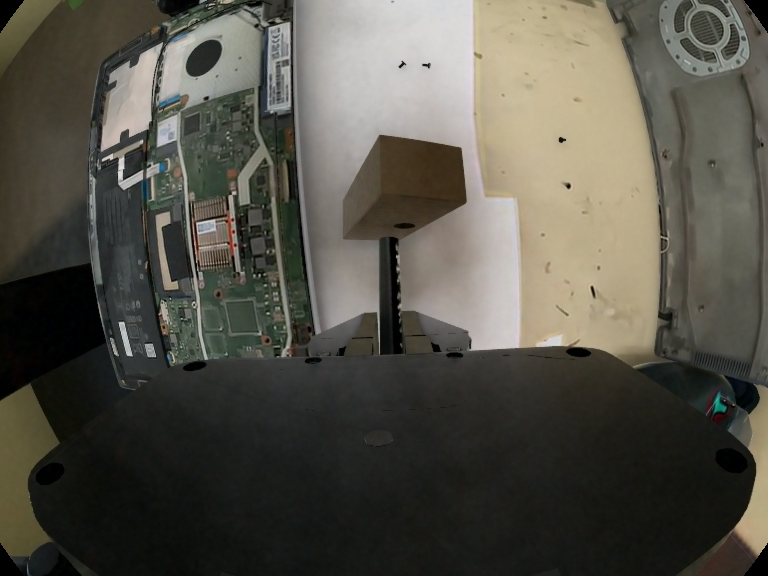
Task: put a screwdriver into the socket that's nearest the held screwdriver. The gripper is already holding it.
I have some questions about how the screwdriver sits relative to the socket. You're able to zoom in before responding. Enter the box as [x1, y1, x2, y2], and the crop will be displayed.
[330, 210, 460, 340]
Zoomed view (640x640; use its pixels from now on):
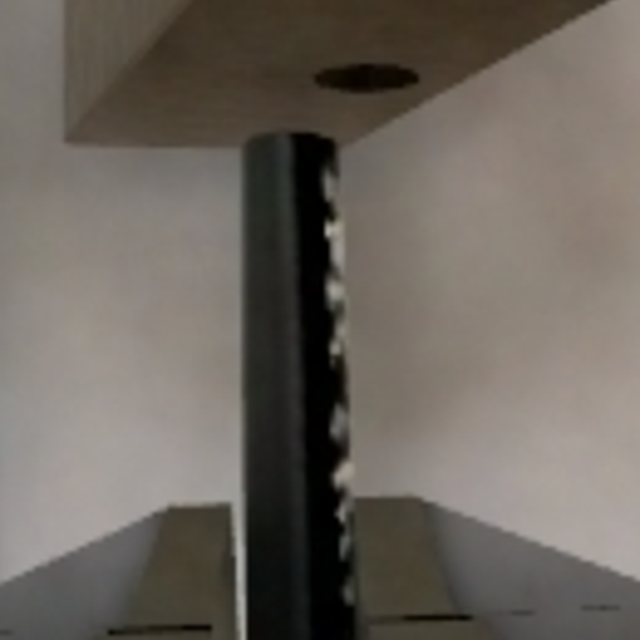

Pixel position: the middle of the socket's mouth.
(367, 78)

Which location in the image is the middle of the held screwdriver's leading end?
(290, 146)

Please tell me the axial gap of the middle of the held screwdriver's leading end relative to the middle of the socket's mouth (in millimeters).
6.1 mm

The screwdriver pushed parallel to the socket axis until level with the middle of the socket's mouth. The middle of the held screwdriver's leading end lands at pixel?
(288, 84)

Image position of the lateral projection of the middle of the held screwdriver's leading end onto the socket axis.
(369, 141)

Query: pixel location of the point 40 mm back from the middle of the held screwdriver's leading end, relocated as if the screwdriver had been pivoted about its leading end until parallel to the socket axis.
(300, 572)
